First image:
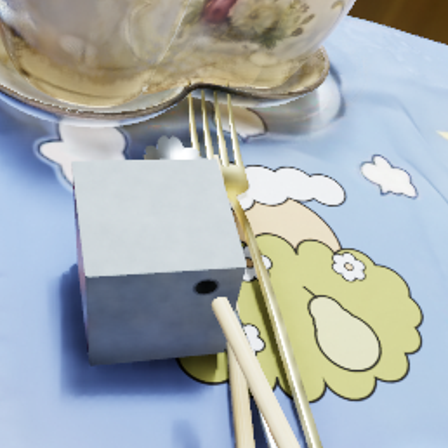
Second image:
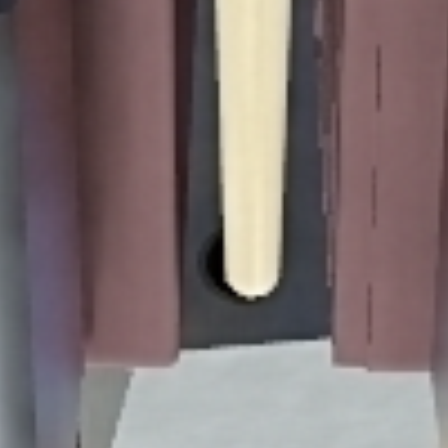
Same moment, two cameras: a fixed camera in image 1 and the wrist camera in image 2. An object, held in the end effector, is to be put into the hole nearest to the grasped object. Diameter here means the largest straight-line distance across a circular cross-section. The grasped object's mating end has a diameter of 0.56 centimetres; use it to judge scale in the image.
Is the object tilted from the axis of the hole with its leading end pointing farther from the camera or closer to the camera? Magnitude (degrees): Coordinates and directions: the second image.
farther, 6°
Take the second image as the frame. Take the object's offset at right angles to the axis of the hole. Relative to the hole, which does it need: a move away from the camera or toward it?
away
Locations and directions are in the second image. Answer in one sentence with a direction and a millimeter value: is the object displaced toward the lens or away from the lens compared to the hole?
It is displaced 6 mm toward the lens.
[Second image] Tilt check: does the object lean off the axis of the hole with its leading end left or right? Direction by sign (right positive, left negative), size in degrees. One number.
8
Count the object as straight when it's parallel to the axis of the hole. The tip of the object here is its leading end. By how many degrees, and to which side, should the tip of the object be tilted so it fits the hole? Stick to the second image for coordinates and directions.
8° to the left
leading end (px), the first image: (218, 301)
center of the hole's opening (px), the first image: (206, 287)
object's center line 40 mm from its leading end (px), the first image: (270, 409)
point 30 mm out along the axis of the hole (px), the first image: (224, 366)
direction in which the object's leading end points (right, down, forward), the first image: [-0.39, -0.78, 0.48]
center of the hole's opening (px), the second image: (239, 264)
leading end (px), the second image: (252, 274)
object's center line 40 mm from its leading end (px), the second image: (253, 82)
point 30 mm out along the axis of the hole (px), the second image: (288, 120)
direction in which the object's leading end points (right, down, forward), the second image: [0.02, 0.60, 0.80]
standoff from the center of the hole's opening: 10 mm
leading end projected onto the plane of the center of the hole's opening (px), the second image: (236, 318)
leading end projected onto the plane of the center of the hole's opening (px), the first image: (212, 275)
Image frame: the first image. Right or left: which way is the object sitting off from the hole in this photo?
right
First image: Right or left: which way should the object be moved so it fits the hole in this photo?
left
